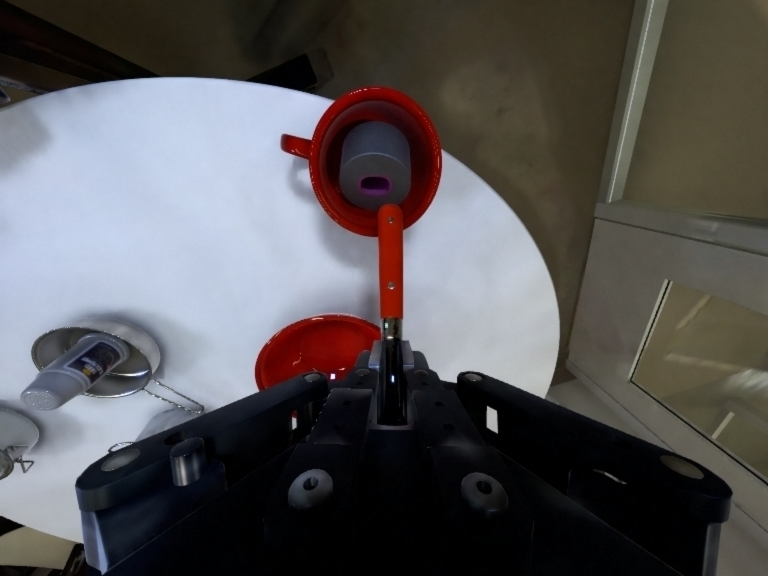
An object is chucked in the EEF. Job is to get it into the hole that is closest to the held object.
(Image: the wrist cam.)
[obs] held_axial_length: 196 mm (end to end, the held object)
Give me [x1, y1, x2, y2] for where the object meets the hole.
[330, 150, 460, 280]
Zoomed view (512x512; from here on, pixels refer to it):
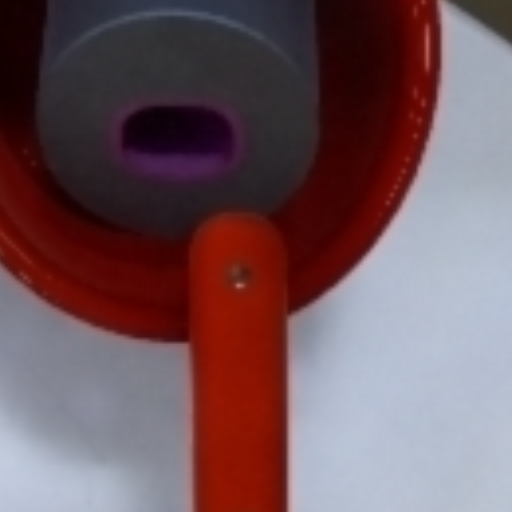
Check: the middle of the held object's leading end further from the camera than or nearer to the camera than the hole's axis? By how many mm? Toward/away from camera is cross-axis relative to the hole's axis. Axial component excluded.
Further, 7.5 mm
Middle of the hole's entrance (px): [177, 142]
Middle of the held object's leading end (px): [236, 221]
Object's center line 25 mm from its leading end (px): [238, 330]
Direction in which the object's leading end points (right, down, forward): [0.00, -0.91, 0.42]
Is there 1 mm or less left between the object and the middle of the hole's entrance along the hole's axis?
No
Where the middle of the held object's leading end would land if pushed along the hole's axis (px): [237, 174]
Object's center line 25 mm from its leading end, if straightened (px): [236, 330]
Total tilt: 0.7°
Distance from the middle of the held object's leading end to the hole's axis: 13.6 mm
